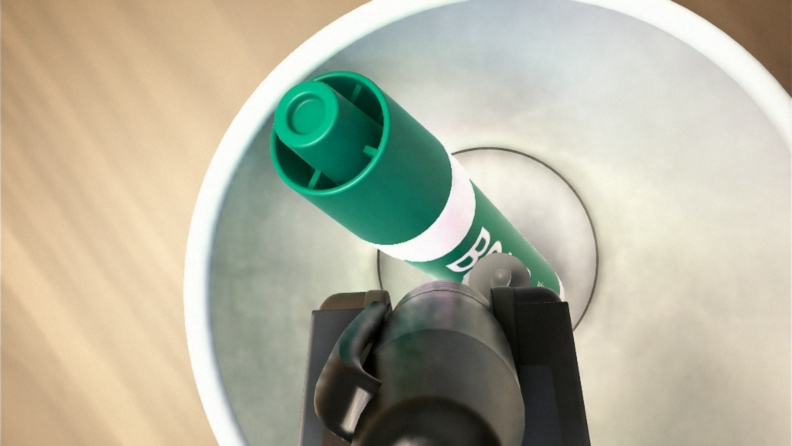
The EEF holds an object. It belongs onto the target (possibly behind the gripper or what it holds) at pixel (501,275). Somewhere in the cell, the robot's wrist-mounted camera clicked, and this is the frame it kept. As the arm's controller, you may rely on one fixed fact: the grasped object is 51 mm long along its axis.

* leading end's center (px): [444, 337]
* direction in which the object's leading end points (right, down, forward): [0.08, 0.01, 1.00]
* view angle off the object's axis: 7 degrees

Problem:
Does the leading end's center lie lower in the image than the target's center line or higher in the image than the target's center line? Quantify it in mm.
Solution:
lower, 4.7 mm

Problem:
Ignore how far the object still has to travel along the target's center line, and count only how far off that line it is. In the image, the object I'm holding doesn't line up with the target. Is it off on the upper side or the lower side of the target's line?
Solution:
lower

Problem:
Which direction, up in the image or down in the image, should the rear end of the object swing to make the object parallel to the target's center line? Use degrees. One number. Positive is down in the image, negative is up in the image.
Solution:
+2

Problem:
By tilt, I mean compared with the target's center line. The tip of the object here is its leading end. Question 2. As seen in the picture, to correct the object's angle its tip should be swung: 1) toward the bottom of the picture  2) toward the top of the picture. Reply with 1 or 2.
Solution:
2

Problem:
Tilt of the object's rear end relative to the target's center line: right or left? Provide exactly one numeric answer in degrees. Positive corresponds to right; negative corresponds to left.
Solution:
+1
